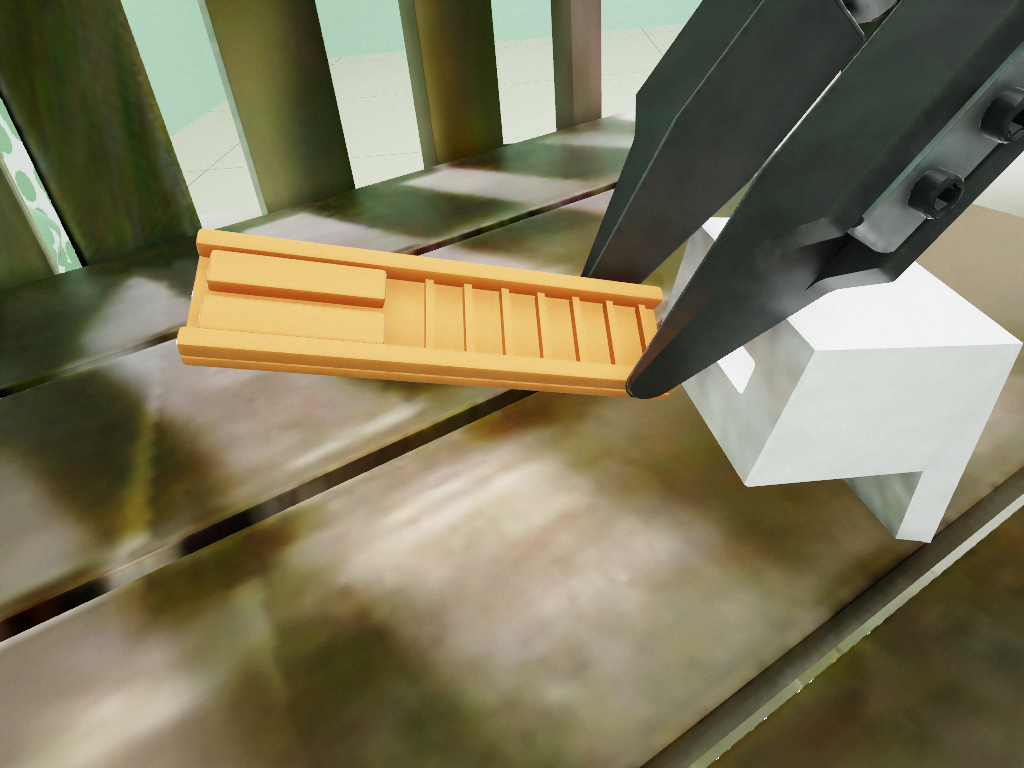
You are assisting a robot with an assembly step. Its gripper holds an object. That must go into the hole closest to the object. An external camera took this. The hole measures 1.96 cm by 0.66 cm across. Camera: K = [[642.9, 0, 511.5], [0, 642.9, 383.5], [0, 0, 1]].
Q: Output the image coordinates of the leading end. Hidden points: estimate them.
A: x=663, y=342
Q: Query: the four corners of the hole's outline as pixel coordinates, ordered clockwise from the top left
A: x=702, y=295, x=756, y=363, x=741, y=395, x=691, y=325
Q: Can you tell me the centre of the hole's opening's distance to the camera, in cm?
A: 11.6 cm
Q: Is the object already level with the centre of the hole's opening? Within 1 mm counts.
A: No
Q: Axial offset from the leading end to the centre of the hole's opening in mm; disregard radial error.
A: 10.7 mm
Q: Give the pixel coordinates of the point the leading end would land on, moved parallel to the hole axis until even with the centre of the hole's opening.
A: x=720, y=341
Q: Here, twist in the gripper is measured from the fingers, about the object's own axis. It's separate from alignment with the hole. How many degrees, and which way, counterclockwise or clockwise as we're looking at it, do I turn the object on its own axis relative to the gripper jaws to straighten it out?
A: 25 degrees counterclockwise
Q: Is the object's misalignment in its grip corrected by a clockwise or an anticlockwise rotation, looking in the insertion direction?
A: Anticlockwise
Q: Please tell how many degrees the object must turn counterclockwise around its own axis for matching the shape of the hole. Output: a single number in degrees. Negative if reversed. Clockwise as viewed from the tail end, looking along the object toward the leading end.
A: 23
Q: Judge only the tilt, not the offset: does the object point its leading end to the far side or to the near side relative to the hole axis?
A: Far side
